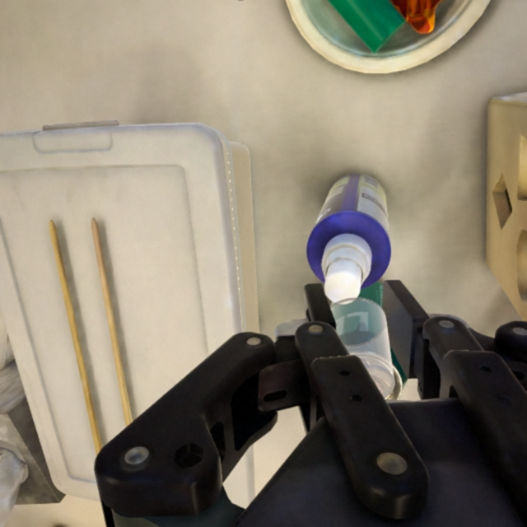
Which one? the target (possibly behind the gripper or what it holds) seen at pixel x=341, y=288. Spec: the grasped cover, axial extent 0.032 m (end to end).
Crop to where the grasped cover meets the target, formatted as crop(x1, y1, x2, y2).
crop(320, 210, 470, 360)
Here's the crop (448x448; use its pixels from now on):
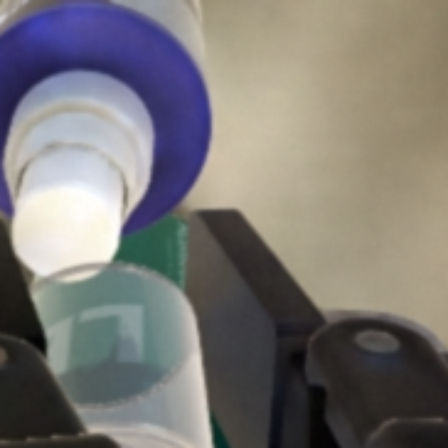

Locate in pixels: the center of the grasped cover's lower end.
(96, 337)

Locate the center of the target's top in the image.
(64, 236)

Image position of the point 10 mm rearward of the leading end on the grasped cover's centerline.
(108, 390)

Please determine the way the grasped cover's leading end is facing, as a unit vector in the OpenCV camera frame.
[0.02, -0.56, 0.83]

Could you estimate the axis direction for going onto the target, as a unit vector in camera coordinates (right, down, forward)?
[0.23, -0.36, 0.90]

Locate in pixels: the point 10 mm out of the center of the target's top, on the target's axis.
(60, 262)

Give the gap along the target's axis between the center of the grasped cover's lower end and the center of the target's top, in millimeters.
43.0

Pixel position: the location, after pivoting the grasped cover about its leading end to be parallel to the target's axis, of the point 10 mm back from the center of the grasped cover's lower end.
(92, 376)

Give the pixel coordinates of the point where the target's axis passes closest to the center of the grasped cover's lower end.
(42, 368)

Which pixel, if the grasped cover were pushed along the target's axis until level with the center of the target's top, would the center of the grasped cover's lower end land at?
(108, 208)

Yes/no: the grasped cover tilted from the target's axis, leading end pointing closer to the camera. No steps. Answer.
Yes

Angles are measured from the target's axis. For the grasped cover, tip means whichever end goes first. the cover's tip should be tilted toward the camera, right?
no

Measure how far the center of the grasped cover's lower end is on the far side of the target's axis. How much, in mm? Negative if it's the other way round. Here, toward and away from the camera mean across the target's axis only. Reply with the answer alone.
-6.0

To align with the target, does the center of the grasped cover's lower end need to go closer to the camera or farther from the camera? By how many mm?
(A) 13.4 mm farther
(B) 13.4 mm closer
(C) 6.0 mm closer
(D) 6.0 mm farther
D

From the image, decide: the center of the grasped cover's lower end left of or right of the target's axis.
Right

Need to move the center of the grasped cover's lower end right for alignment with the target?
No

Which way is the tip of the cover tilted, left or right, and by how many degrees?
Left, 12 degrees

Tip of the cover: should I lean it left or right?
Right.

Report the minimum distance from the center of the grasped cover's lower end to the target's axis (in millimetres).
8.8
